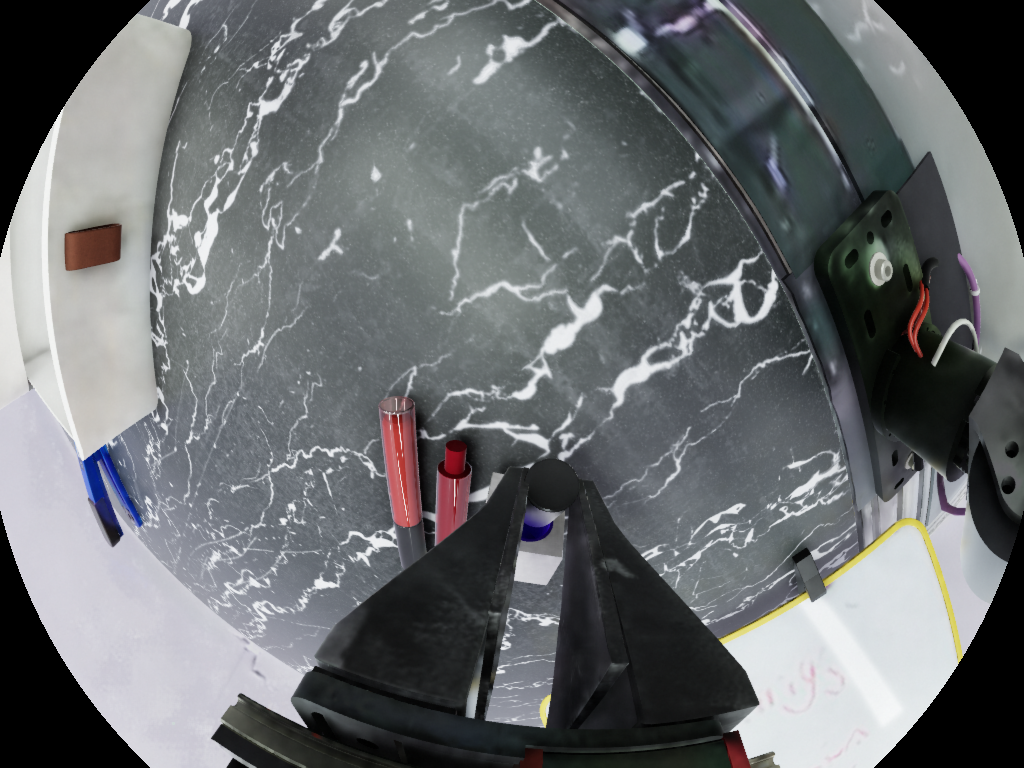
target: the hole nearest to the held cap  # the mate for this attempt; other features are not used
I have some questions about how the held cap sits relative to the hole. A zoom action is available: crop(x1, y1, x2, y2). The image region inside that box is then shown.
crop(430, 390, 650, 610)
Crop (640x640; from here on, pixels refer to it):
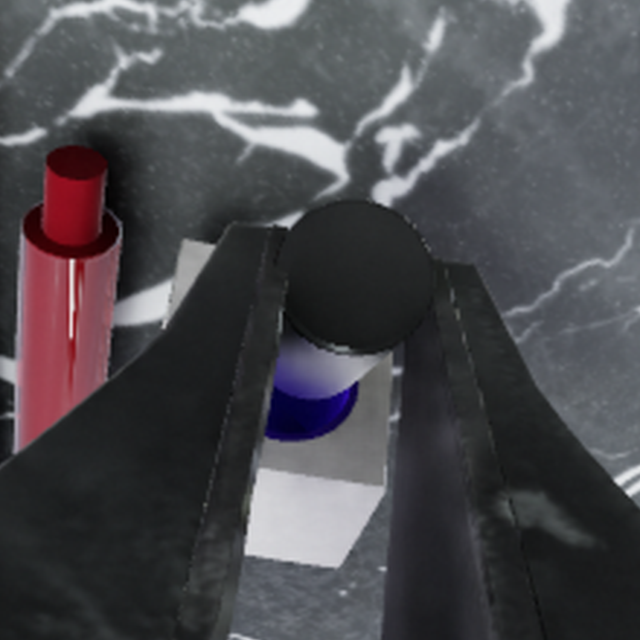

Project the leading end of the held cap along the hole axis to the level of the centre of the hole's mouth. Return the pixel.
[297, 379]

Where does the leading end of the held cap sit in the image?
[311, 341]

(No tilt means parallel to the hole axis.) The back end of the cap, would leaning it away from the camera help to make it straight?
Yes

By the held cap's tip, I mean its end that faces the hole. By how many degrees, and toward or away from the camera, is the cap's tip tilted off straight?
25 degrees, away from the camera.

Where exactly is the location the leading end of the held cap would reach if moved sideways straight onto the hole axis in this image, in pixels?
[298, 338]

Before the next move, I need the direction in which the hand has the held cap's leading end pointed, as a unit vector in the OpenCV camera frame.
[-0.04, 0.48, 0.88]
